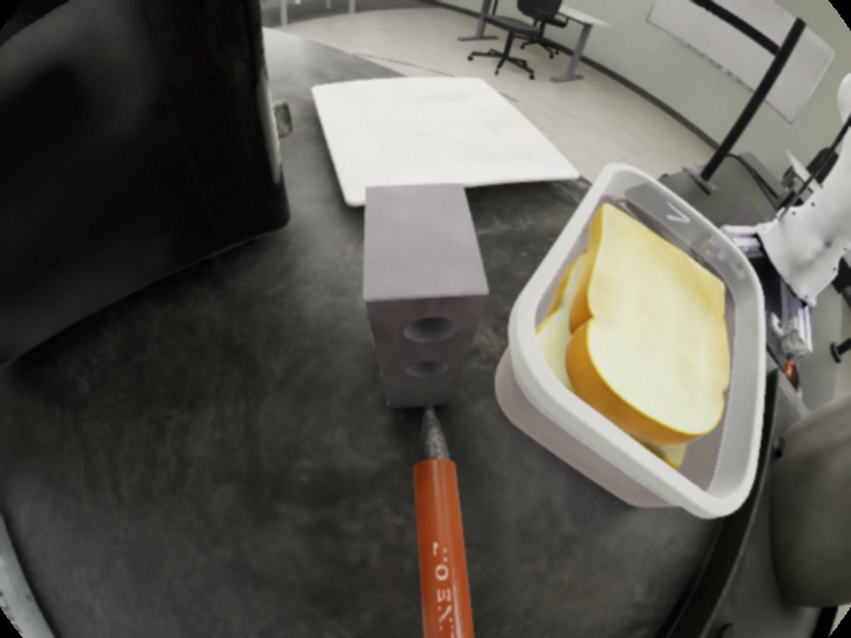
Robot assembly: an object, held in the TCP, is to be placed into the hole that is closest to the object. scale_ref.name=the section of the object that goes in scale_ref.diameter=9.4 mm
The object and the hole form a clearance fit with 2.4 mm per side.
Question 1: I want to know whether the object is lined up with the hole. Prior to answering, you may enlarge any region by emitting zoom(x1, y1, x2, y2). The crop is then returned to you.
zoom(340, 310, 520, 490)
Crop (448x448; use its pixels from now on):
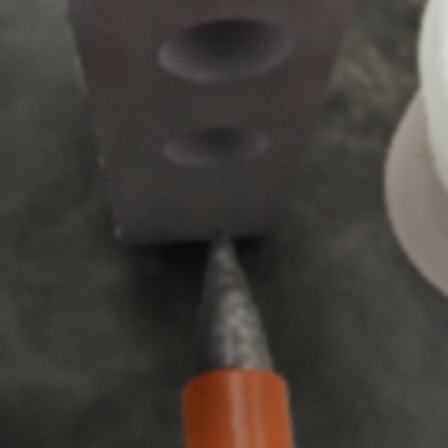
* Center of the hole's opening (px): (216, 148)
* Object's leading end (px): (220, 229)
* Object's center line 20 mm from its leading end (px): (232, 369)
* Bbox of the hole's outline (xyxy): [164, 127, 269, 166]
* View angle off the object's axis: 58°
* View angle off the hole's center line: 69°
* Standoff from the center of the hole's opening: 11.5 mm
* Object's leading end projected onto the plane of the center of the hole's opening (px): (212, 148)
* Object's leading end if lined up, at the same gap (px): (224, 228)

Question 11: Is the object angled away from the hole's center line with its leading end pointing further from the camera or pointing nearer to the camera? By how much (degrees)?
Further, 16°

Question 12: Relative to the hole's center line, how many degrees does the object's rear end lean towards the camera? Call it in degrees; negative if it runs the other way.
16
